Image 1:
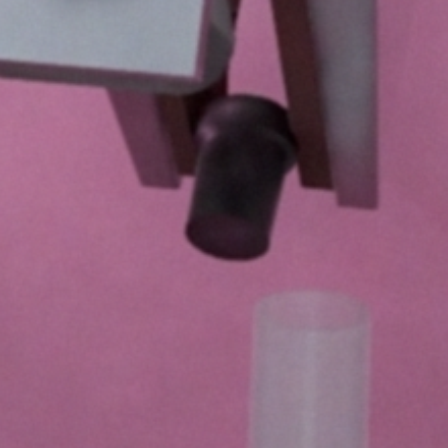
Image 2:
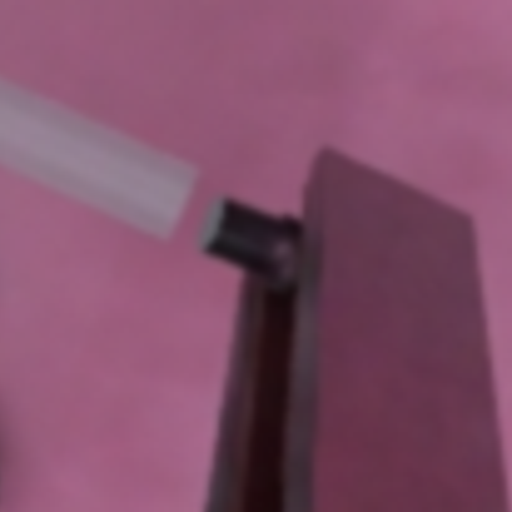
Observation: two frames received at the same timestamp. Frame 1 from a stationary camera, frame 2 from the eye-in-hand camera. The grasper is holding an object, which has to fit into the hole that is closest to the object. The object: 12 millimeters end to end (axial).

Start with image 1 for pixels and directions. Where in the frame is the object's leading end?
[227, 238]

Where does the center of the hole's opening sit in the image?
[312, 312]

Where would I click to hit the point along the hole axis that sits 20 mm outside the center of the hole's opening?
[319, 91]

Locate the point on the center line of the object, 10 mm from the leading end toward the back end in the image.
[248, 136]

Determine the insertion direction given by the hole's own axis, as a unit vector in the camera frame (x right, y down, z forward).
[-0.09, 0.91, -0.39]

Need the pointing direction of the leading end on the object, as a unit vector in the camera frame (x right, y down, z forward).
[-0.23, 0.82, -0.52]

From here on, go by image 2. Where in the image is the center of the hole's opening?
[183, 205]

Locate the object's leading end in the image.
[211, 223]

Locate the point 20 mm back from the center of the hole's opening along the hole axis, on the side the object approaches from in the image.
[325, 270]

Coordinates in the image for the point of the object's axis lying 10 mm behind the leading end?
[284, 252]

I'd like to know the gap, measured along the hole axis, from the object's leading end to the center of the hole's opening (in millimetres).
3.5 mm

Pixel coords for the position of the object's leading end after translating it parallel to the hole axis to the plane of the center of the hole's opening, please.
[185, 211]

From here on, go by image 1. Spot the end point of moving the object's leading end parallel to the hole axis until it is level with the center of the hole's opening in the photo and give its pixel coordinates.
[225, 277]

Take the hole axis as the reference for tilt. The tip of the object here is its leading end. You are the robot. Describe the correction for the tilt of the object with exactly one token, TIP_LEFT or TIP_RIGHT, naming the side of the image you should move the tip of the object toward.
TIP_RIGHT

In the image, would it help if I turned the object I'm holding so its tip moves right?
Yes

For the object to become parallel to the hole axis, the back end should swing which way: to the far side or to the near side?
near side

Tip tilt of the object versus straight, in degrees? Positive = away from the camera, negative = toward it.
-9.8°

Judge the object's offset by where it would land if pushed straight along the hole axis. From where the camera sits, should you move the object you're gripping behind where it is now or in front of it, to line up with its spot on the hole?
Behind

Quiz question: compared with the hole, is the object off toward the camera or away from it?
Toward it
